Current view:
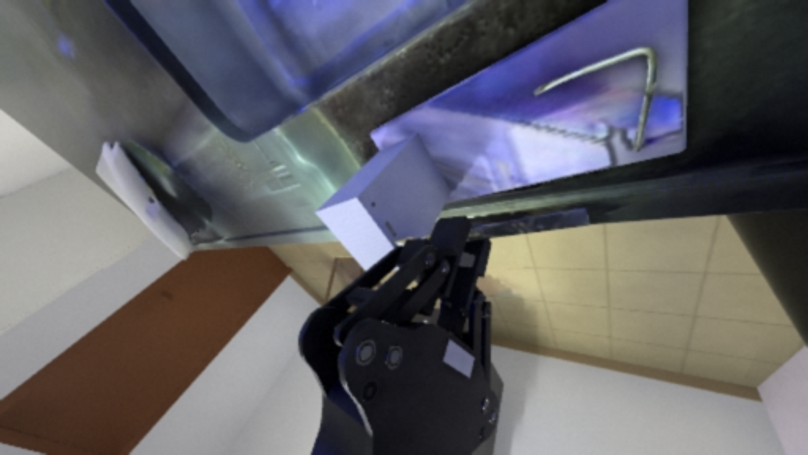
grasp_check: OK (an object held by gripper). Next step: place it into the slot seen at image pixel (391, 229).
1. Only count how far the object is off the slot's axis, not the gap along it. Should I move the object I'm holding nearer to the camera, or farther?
I should move it nearer.
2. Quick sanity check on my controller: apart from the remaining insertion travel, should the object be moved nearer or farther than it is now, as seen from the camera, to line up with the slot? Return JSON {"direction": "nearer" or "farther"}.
{"direction": "nearer"}
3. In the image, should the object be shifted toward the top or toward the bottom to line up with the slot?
Toward the top
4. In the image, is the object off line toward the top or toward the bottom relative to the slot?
Toward the bottom
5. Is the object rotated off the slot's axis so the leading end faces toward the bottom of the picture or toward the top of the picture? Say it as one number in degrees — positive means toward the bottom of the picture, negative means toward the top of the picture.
1
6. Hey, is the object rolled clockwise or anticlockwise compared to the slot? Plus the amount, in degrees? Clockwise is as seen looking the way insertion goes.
Unclear from this view: probably between 5 deg anticlockwise and 41 deg anticlockwise. I'd look again from closer, or from another side.
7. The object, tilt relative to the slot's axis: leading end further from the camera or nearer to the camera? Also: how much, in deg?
0 deg
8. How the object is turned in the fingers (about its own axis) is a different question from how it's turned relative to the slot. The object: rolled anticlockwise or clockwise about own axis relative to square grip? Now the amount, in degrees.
Can't tell exactly from this view: somewhere between 20 deg clockwise and 16 deg anticlockwise. I'd look again from closer, or from another side.
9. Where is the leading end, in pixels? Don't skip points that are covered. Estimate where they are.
(399, 245)
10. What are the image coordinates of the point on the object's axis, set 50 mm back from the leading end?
(476, 233)
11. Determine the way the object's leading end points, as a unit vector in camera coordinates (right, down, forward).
[-0.74, 0.15, 0.65]
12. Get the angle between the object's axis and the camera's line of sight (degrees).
48 deg
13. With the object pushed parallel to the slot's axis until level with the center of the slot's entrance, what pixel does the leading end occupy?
(397, 245)
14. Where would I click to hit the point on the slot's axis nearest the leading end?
(392, 228)
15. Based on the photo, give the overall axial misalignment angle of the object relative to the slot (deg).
1 deg
